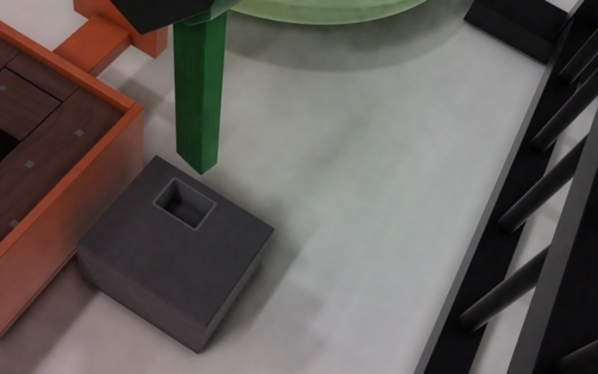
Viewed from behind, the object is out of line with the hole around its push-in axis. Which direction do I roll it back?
Counterclockwise
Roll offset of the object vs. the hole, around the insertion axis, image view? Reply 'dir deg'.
cw 13.2
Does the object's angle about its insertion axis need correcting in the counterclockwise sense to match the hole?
Yes.
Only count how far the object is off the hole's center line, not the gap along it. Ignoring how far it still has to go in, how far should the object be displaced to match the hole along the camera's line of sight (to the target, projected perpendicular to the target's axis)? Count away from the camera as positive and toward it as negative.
+1.0 mm
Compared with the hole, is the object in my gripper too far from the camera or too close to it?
It's too close to the camera.
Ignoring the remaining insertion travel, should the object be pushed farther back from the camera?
Yes.
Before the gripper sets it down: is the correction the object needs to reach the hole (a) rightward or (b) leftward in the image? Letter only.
b
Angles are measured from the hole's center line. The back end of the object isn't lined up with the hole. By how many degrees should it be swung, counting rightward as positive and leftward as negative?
+4.2°
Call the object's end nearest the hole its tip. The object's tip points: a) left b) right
b
